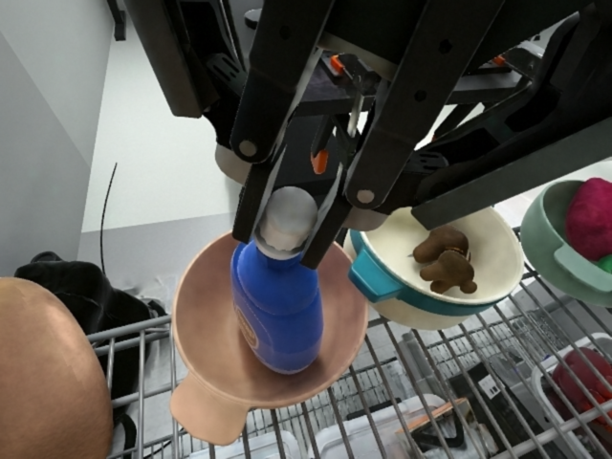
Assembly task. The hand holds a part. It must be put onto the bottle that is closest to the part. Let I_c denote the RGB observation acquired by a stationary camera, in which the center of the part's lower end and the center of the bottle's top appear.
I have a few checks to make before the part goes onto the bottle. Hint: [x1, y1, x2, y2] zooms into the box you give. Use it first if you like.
[210, 150, 340, 280]
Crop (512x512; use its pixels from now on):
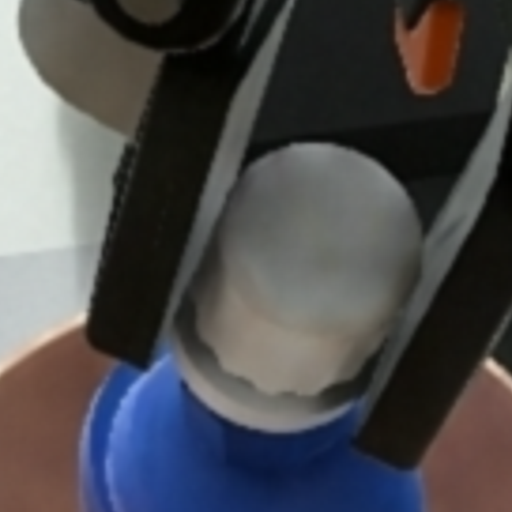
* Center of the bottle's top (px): [265, 360]
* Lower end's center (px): [278, 324]
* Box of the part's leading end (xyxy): [165, 223, 385, 433]
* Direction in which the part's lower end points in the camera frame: [-0.26, 0.34, 0.90]
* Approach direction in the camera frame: [-0.07, 0.62, 0.78]
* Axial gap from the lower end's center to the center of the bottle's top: 7.7 mm
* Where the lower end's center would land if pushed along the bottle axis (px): [277, 365]
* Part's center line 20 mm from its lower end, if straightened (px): [278, 198]

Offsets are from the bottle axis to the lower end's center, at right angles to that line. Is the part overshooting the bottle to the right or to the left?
right

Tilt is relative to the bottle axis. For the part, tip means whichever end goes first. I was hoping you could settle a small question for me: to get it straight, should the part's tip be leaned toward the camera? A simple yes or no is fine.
Yes

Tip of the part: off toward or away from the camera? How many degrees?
Away, 18°

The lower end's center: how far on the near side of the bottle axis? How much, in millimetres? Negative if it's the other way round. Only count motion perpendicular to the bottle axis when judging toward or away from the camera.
0.8

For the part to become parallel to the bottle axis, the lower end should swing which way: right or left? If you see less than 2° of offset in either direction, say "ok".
Right

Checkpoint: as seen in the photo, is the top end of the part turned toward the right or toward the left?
right
